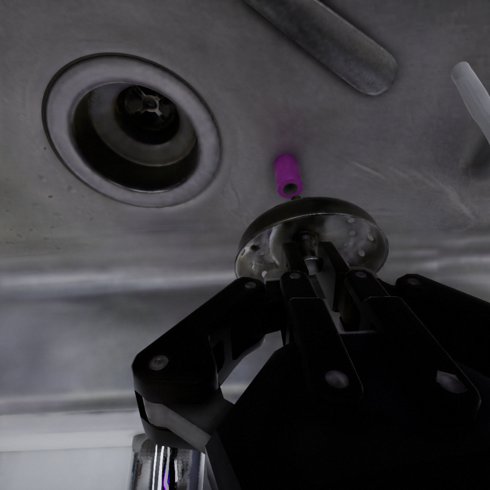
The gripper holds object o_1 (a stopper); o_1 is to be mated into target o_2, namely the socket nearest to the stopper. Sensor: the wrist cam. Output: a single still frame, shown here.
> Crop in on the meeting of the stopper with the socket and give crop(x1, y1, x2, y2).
crop(240, 130, 340, 230)
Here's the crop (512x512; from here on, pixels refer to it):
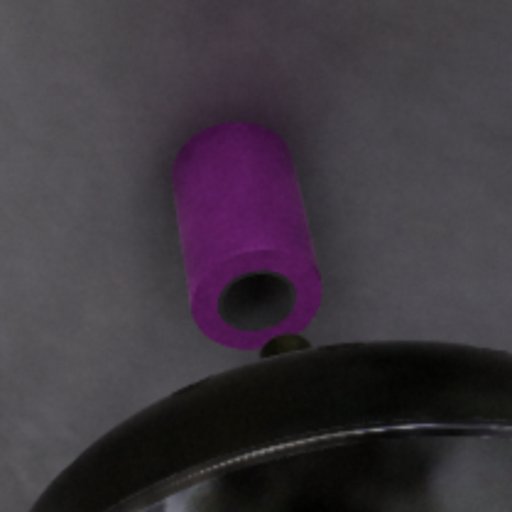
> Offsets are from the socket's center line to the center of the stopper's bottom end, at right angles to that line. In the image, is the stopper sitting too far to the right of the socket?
Yes
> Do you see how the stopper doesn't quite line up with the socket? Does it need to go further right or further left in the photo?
It needs to go further left.
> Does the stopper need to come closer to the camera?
No.
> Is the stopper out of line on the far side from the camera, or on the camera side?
On the camera side, 4 mm.
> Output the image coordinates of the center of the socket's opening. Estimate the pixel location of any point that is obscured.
[256, 301]
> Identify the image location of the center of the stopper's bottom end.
[284, 349]
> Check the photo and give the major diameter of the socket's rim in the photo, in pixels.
70
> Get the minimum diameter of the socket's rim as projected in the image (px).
51
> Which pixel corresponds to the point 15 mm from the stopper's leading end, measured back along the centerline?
[302, 437]
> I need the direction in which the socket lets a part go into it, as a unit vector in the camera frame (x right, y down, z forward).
[-0.03, -0.78, 0.63]
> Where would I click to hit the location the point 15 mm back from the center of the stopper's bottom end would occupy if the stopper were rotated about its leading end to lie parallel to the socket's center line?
[302, 437]
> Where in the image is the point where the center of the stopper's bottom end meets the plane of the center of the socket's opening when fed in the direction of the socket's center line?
[270, 276]
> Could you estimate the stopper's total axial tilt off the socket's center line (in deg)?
0
